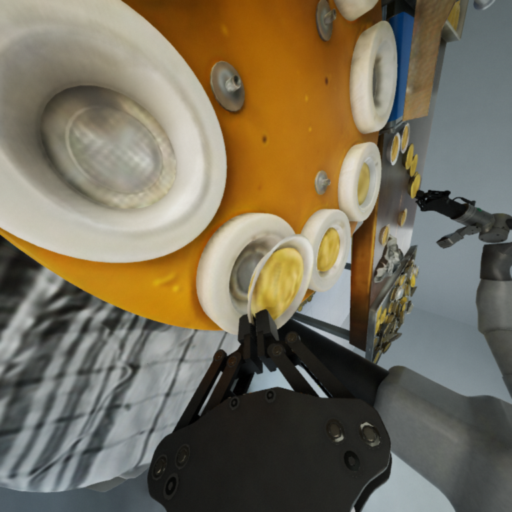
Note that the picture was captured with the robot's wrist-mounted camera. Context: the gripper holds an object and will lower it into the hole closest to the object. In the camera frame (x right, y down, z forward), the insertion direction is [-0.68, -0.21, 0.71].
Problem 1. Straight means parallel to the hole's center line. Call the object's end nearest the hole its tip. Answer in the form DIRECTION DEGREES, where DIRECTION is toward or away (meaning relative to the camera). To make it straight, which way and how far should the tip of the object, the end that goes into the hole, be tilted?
away 6
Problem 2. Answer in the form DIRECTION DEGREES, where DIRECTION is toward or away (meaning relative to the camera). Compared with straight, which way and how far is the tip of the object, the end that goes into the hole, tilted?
toward 6
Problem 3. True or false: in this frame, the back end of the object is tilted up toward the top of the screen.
False
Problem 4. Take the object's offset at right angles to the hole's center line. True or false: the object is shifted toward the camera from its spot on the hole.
True
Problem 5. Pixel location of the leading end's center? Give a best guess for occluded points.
(271, 278)
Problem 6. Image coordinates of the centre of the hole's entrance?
(264, 276)
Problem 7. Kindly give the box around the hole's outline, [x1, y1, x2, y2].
[229, 235, 289, 316]
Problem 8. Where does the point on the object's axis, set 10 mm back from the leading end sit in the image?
(281, 283)
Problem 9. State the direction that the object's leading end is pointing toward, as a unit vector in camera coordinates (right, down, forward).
[-0.71, -0.30, 0.64]
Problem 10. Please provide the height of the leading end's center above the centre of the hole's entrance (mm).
12.6
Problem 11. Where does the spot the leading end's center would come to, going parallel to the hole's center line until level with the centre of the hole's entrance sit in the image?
(259, 273)
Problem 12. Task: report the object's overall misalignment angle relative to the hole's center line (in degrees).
7
